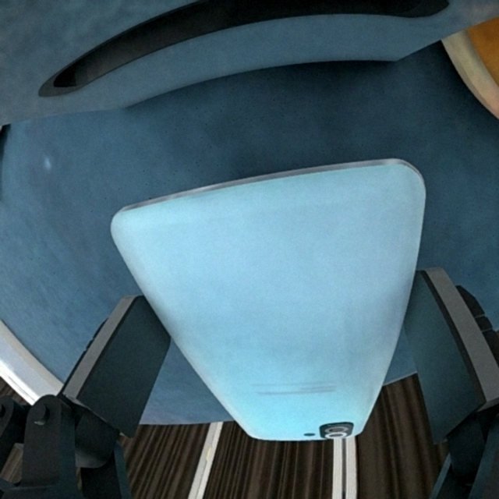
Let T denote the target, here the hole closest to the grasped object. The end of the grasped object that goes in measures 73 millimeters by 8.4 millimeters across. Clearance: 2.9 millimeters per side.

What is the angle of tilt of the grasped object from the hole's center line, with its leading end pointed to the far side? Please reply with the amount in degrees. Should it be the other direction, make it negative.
-5

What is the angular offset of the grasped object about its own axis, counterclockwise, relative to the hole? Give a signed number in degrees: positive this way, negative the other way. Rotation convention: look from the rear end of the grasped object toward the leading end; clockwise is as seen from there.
-1

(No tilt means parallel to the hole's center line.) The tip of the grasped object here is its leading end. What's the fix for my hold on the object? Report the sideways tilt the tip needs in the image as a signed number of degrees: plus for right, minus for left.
5°

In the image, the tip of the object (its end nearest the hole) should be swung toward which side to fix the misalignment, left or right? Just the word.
right

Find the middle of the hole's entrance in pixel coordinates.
(209, 18)

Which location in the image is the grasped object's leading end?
(241, 180)

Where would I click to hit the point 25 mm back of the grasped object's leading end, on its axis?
(268, 279)

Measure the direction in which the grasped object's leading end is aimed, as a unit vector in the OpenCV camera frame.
[-0.24, -0.82, -0.52]

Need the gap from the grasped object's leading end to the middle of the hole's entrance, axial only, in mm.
33.0

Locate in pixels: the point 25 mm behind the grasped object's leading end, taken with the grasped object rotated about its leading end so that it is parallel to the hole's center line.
(261, 286)

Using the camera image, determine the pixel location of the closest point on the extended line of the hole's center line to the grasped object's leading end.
(239, 180)

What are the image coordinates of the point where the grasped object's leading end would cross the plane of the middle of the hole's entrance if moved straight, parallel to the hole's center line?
(211, 18)

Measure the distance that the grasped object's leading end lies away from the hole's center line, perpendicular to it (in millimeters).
0.5
